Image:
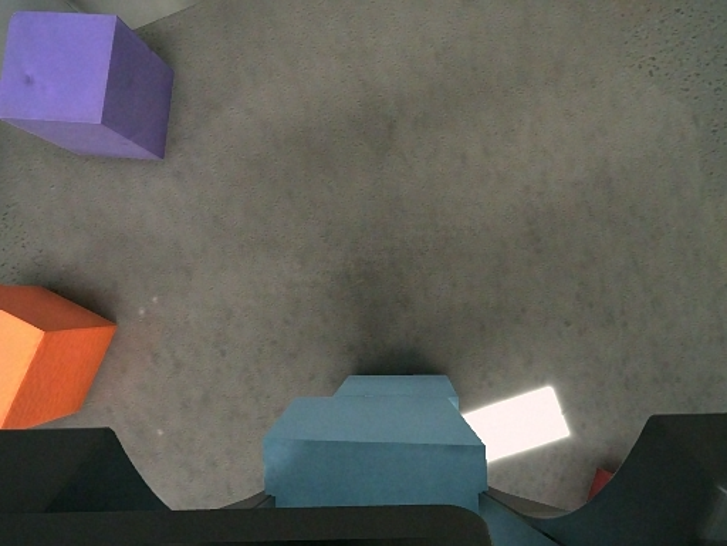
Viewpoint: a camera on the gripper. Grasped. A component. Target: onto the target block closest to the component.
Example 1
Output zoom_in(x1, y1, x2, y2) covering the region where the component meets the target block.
zoom_in(170, 186, 530, 546)
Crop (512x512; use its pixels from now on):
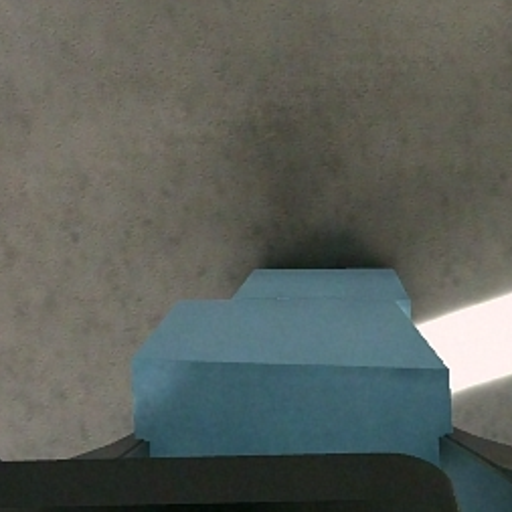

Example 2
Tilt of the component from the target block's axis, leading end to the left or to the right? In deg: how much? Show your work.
Leading end at (288, 405)
30 mm back along its center line: (289, 451)
If it were straight, that would be at (278, 455)
The difference has a component of 10.3 px to the right
At about 4.33 px/mm, that's 10.3 / 4.33 = 2.4 mm
Its back end leans asin(2.4 / 30) = 5° that way, so its leading end points to the left
So: left, 5°

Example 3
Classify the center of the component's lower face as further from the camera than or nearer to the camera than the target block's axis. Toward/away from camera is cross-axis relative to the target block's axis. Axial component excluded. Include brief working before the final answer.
Leading end at (288, 405), target block at (322, 397)
Gap along the axis ≈ 32.2 mm
Pushed straight on, it lands at (295, 368)
Its miss has a component of 23.7 px nearer to the camera
Scale that way ≈ 3.11 px/mm
Offset = 23.7 / 3.11 = 7.6 mm
So: nearer

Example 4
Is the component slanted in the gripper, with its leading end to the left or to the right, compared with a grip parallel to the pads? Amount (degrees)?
0°
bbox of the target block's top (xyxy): [230, 296, 419, 501]
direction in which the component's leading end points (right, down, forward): [0.01, 0.09, 1.00]
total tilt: 5°
